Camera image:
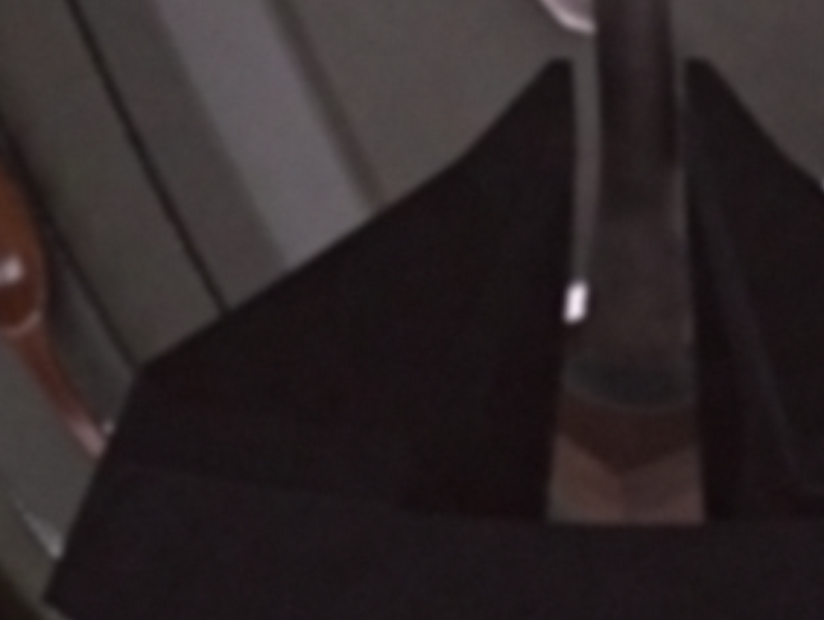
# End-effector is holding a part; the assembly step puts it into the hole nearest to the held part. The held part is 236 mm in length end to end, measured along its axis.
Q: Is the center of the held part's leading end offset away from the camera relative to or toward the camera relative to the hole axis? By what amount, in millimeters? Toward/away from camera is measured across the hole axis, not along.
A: Away, 2.9 mm
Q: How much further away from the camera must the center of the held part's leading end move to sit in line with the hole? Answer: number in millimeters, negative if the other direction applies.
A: -2.9
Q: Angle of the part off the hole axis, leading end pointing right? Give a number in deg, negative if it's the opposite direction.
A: -1.4
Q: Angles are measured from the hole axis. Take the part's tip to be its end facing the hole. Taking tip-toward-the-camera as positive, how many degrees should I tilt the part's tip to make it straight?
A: -4.9 degrees
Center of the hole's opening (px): (633, 379)
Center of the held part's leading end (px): (634, 364)
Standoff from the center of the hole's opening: 0.0 mm
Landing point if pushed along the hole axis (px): (634, 364)
